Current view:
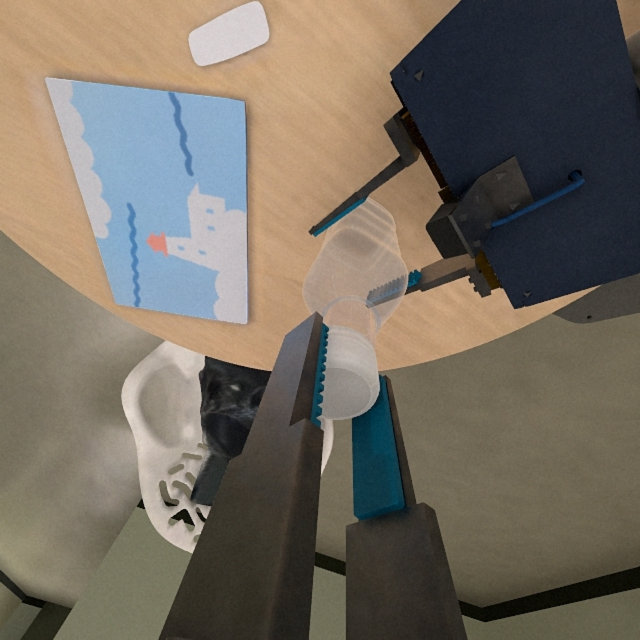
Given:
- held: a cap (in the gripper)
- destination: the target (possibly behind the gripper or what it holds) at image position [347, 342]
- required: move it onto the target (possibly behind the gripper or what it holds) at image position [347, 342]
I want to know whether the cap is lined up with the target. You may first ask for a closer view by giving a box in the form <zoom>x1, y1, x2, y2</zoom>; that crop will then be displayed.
<zoom>280, 270, 470, 460</zoom>
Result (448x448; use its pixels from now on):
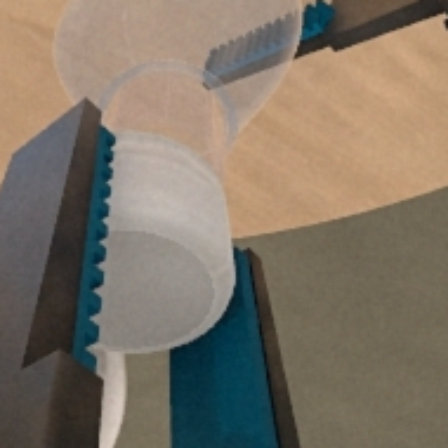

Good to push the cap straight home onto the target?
No. Tilt the cap's back end 4 degrees left, pivoting on its leading end. Move the cap 4.5 mm right and 7.0 mm away from the camera. Then guide it straight on.

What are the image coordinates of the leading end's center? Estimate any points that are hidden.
(131, 198)

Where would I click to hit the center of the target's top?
(158, 170)

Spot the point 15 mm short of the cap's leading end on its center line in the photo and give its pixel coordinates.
(128, 260)

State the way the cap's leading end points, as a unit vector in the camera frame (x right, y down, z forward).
[0.07, -0.56, 0.83]

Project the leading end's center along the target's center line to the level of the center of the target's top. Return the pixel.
(140, 140)
